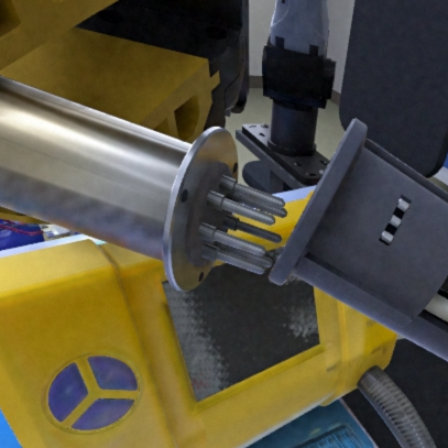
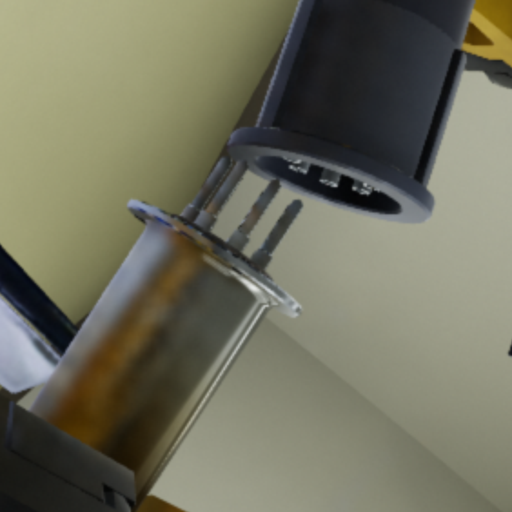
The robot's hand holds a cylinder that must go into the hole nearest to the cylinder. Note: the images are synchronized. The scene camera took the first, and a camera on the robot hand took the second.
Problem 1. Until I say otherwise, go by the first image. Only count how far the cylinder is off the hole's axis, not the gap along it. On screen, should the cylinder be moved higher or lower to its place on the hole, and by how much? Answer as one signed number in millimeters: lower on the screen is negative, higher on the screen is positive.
+8.4 mm

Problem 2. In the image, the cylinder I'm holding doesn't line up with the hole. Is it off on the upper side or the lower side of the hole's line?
lower

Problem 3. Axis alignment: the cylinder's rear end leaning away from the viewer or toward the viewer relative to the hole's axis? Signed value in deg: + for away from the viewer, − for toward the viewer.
8

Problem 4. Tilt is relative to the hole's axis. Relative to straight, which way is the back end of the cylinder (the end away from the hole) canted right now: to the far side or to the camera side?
Far side

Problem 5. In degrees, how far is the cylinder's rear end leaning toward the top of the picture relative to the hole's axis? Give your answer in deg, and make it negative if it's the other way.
-11

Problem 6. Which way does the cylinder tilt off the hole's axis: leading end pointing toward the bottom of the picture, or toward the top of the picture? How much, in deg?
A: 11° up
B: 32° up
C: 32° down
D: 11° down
A

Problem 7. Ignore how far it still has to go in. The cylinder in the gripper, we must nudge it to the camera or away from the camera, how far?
To the camera, 2.6 mm.
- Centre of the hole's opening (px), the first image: (308, 201)
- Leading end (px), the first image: (276, 238)
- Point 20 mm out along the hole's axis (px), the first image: (199, 134)
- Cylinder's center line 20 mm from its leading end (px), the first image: (167, 200)
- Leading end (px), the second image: (265, 181)
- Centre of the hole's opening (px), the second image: (327, 185)
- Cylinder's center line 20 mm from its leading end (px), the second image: (188, 298)
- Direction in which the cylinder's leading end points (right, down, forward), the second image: [0.55, -0.83, -0.08]
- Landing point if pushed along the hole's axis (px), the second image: (270, 168)
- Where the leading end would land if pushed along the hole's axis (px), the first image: (286, 244)
